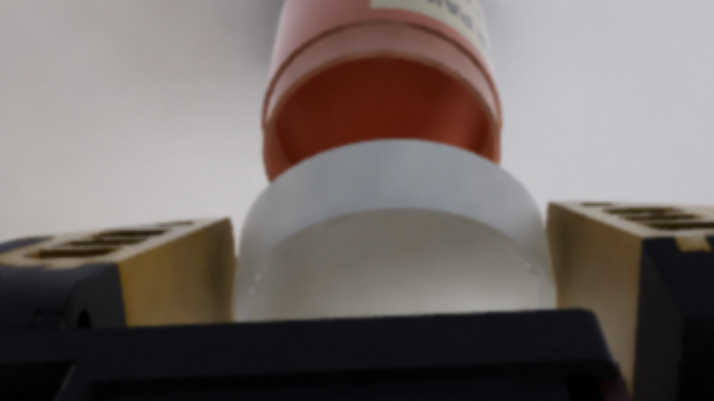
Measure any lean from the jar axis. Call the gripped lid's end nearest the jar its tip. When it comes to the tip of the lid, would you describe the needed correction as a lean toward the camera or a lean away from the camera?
Away
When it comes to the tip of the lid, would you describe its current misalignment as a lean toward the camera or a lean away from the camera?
Toward
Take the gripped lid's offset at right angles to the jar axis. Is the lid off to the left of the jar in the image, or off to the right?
It's off to the right.
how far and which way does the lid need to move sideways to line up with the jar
2.1 mm left
